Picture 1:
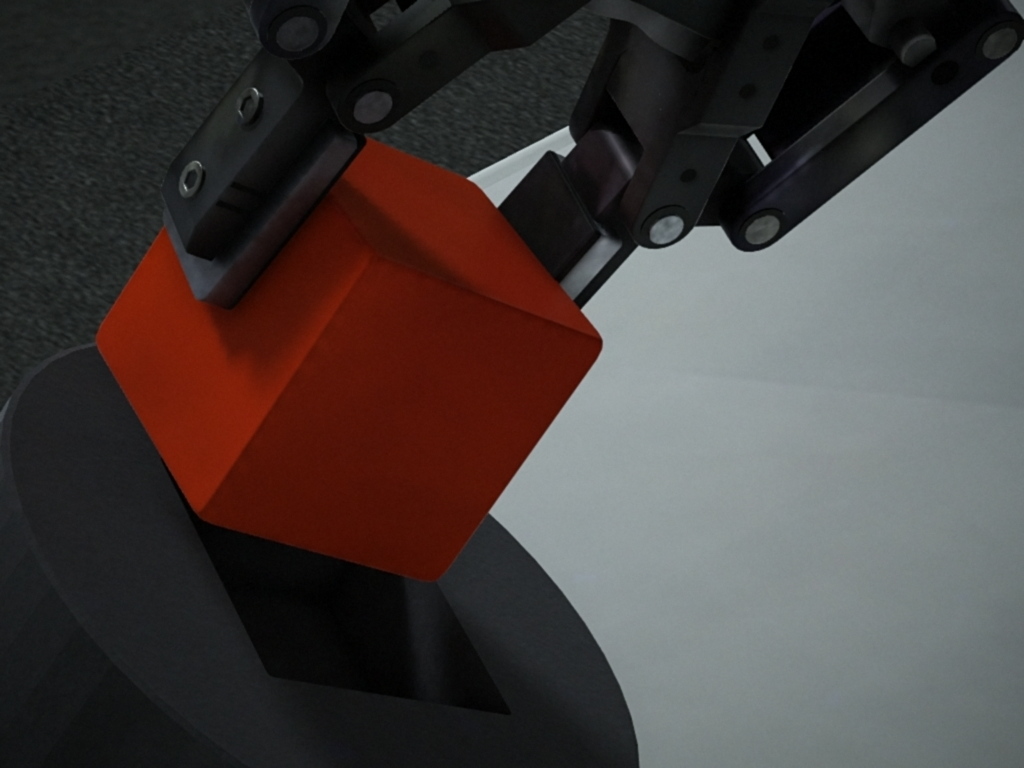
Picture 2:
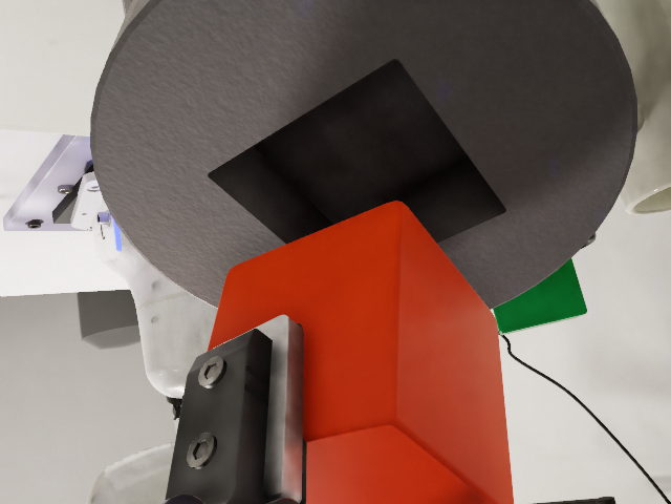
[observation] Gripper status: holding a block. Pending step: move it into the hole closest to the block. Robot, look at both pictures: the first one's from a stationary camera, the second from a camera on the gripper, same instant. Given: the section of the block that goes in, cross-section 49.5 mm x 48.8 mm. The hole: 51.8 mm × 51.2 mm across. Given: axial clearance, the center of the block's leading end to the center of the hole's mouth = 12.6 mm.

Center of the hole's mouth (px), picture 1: (336, 586)
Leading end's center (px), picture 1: (263, 463)
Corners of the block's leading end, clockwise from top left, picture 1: (89, 338), (320, 411), (438, 587), (197, 523)
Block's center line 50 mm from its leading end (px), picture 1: (430, 217)
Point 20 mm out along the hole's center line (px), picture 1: (401, 498)
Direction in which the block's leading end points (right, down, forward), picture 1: [-0.55, 0.78, 0.30]
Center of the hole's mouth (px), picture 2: (361, 193)
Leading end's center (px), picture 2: (365, 292)
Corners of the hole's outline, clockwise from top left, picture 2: (205, 175), (396, 57), (508, 211), (337, 288)
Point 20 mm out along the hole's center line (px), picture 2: (364, 257)
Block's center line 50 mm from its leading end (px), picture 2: (351, 495)
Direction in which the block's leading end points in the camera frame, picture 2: [0.08, -0.76, 0.65]
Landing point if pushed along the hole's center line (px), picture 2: (363, 254)
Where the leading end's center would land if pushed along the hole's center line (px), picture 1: (223, 519)
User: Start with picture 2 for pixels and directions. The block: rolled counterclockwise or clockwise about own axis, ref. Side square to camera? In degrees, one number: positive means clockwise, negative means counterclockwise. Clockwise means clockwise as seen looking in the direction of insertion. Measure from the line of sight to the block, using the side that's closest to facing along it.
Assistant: -35
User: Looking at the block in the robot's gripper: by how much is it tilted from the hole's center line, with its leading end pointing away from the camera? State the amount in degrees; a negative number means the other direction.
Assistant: 0
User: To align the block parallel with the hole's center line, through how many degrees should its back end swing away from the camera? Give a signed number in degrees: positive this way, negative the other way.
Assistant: 0
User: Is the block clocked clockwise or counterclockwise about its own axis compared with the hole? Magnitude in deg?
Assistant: Clockwise, 1°
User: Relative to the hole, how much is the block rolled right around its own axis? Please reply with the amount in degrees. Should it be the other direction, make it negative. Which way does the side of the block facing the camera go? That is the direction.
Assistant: +1
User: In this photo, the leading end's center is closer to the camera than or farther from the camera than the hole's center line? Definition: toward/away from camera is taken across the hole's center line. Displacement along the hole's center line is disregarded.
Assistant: Farther
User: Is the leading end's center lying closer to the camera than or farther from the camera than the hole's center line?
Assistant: Farther
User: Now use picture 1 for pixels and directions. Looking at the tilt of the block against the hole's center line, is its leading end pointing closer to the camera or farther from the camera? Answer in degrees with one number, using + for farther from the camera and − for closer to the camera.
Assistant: -5
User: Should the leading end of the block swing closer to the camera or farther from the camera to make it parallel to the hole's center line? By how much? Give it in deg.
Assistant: Farther, 5°
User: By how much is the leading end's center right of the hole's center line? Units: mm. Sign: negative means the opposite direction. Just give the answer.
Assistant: -21
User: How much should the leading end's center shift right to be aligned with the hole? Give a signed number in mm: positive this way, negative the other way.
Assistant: +21
